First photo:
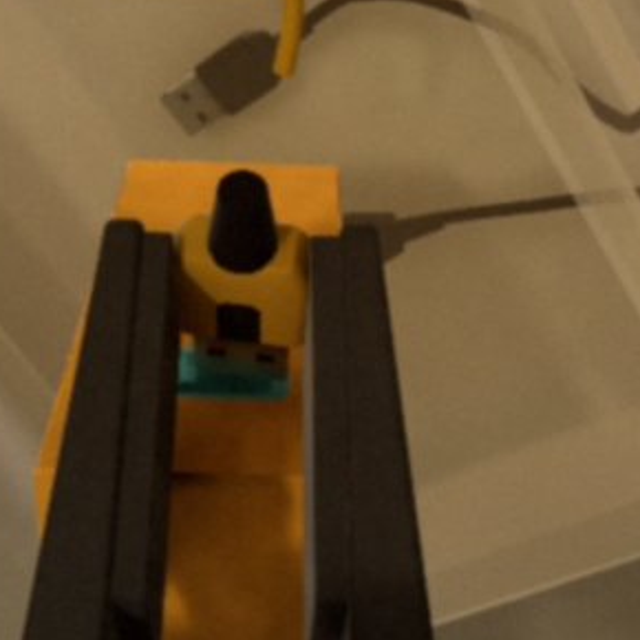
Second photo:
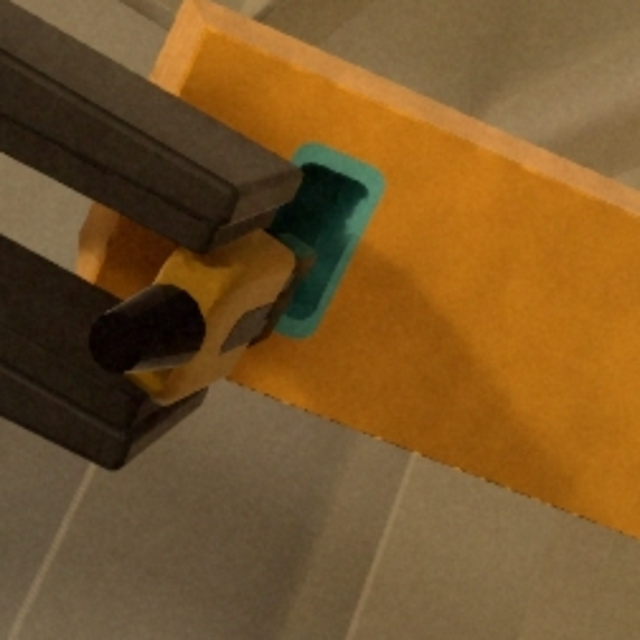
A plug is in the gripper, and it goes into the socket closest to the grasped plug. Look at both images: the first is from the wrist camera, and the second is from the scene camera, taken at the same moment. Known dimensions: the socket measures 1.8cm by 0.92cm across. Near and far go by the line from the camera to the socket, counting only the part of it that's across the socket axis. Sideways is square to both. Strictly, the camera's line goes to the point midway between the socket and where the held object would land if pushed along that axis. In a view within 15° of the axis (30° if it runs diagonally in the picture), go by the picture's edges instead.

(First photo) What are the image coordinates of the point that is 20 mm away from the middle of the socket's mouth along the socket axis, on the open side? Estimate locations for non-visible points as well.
x=203, y=237
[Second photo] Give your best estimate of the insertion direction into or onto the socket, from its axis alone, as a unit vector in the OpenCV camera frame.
[-0.10, -0.21, 0.97]
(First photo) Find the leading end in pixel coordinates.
x=243, y=360
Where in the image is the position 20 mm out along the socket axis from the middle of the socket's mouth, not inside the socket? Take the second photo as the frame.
x=336, y=304
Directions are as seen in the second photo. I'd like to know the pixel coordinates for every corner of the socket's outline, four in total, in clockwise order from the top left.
x=302, y=157, x=374, y=187, x=308, y=325, x=236, y=296
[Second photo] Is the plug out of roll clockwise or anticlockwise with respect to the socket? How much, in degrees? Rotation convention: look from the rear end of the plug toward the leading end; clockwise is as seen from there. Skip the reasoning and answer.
Clockwise, 5.6°
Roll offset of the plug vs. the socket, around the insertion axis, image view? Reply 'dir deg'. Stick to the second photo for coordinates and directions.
cw 5.6
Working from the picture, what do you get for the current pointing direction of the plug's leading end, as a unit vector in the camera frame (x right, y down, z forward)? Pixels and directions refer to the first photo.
[-0.03, 0.50, 0.86]
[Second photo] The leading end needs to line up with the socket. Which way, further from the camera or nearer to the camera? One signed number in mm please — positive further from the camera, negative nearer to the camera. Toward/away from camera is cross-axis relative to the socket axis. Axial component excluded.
-2.3
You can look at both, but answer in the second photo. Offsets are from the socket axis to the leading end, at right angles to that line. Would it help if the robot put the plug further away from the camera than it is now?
No
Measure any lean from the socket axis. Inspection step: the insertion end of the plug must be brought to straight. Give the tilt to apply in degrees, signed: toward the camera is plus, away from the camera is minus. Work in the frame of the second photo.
22.8°
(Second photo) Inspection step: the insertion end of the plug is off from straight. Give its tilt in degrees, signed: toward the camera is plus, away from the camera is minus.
-22.8°
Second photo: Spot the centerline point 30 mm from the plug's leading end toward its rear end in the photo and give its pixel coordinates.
x=162, y=326
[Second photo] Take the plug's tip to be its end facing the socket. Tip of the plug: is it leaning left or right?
Right.
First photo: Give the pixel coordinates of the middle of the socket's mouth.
x=203, y=372
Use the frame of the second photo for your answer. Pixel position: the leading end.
x=277, y=286
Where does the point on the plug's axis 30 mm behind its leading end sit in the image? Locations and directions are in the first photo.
x=242, y=238
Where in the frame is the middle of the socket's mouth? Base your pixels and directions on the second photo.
x=305, y=242
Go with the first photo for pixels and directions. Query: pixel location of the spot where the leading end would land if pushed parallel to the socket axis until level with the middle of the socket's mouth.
x=243, y=381
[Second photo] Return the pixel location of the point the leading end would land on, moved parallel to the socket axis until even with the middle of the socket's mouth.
x=274, y=276
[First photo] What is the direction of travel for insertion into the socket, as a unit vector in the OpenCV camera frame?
[-0.03, 0.87, 0.49]
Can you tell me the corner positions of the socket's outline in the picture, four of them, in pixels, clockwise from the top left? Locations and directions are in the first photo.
x=139, y=350, x=273, y=355, x=272, y=395, x=130, y=390
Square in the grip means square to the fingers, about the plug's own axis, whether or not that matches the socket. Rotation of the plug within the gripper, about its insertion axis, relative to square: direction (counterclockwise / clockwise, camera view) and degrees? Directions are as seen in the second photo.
clockwise, 7.0°
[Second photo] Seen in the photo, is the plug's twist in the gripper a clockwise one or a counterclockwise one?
It's a clockwise twist.
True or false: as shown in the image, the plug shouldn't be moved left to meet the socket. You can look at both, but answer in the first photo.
False
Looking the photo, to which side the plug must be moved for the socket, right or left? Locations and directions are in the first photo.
Left
